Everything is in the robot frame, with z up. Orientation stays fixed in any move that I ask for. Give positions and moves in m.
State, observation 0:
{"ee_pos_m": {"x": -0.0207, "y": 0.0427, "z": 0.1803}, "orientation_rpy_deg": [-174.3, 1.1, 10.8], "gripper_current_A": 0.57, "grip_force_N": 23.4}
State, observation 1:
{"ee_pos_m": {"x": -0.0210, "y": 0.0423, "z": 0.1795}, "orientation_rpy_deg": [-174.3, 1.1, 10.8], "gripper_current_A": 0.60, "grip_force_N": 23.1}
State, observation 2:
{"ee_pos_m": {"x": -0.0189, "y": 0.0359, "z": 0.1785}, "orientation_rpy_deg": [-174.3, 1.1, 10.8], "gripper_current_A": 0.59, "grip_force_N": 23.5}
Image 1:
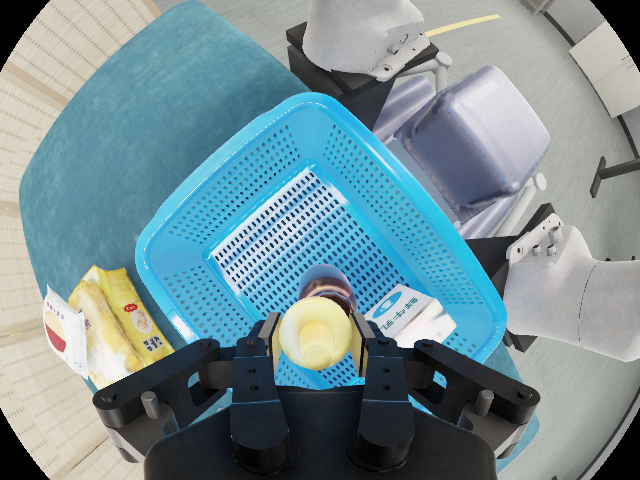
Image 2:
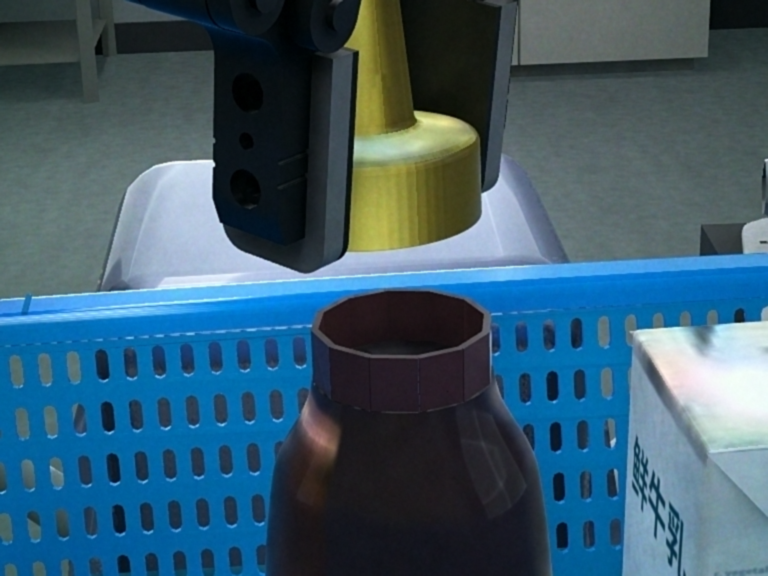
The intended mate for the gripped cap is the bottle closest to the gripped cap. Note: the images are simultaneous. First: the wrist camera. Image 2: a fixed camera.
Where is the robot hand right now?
{"x": -0.0189, "y": 0.0359, "z": 0.1785}

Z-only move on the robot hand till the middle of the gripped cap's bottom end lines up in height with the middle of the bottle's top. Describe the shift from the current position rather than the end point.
{"x": 0.0000, "y": 0.0000, "z": -0.0237}

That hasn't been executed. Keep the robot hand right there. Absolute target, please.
{"x": -0.0189, "y": 0.0359, "z": 0.1785}
